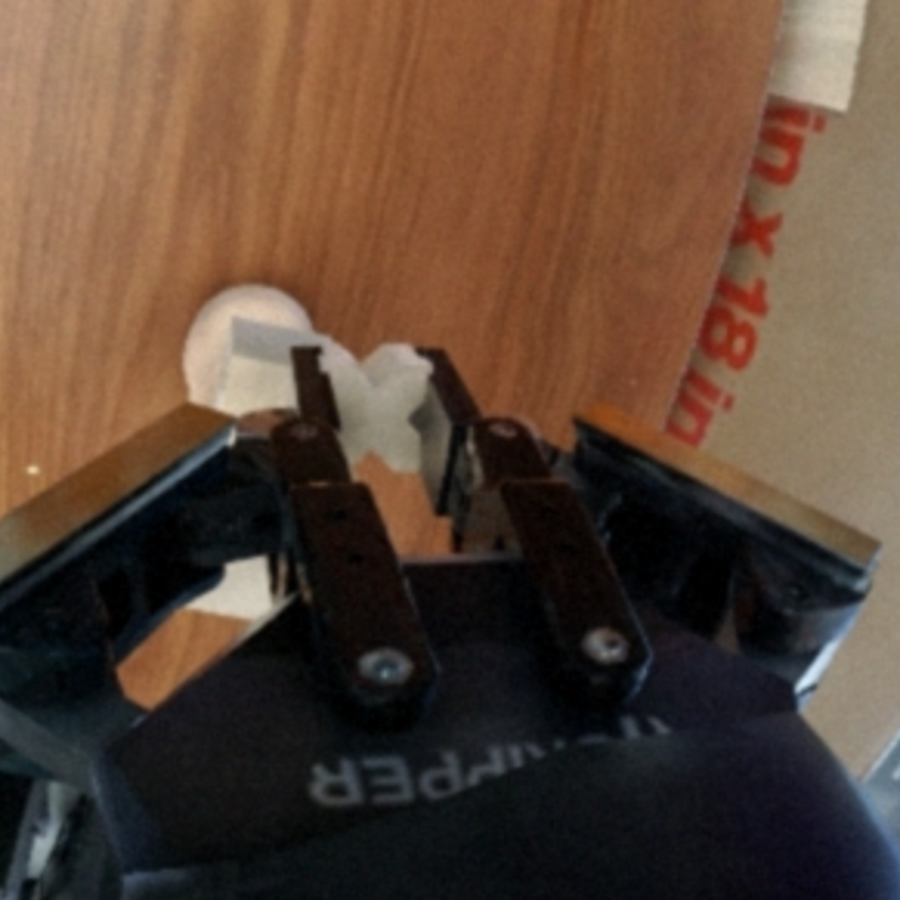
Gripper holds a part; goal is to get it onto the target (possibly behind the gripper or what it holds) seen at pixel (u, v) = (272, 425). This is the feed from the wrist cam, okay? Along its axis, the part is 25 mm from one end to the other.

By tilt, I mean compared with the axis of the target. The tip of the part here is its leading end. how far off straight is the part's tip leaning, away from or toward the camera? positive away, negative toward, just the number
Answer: +12.6°

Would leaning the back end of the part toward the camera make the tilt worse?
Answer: Yes

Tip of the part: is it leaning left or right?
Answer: Left.

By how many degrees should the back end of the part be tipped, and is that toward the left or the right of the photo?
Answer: 2.8°, toward the left.

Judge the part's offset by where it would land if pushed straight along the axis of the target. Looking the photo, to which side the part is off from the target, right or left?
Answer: Right

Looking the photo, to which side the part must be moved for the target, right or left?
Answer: Left

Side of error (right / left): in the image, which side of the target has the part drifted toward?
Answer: Right

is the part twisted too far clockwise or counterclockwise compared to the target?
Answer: counterclockwise

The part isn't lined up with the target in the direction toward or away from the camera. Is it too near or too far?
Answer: Too near
